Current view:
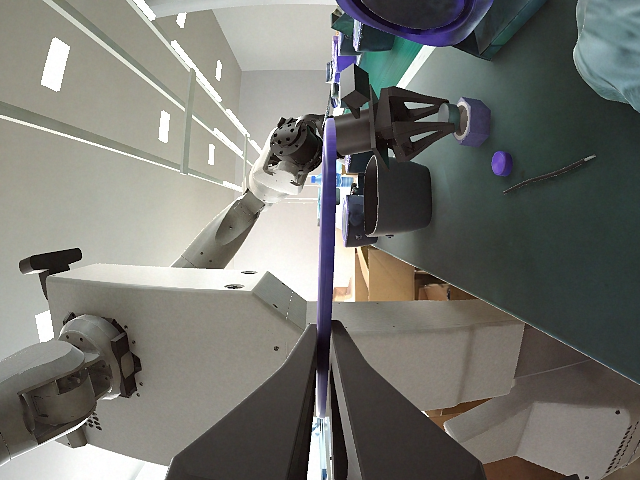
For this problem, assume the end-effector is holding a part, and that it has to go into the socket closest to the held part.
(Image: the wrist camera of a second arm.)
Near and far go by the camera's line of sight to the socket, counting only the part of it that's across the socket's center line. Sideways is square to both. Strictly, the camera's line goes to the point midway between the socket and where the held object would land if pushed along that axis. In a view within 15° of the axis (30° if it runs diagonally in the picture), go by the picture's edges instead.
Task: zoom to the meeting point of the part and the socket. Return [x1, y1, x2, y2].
[420, 60, 520, 160]
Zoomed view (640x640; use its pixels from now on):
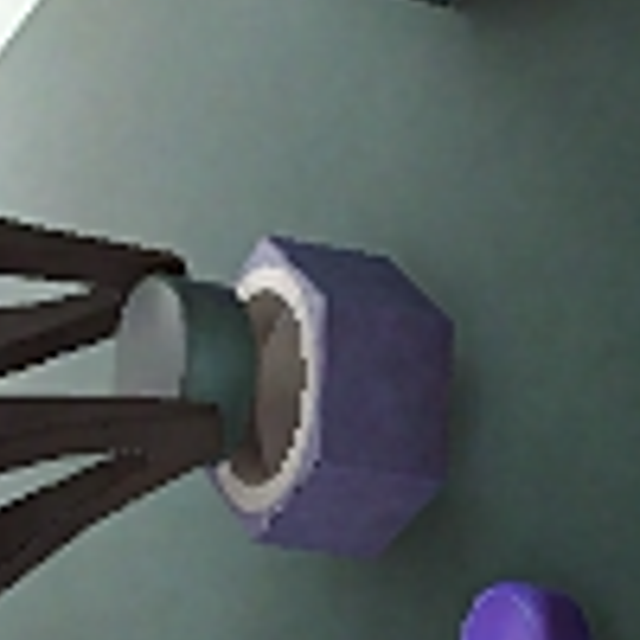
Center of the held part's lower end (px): [215, 376]
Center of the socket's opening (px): [259, 387]
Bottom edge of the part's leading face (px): [205, 469]
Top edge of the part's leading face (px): [223, 283]
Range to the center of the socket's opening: 41.5 cm
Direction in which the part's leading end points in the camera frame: [1.00, 0.02, 0.04]
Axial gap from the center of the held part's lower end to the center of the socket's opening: 1.1 mm
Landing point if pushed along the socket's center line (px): [219, 377]
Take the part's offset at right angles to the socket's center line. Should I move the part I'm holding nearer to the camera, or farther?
I should move it nearer.
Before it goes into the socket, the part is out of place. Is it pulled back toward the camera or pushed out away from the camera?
Pushed out
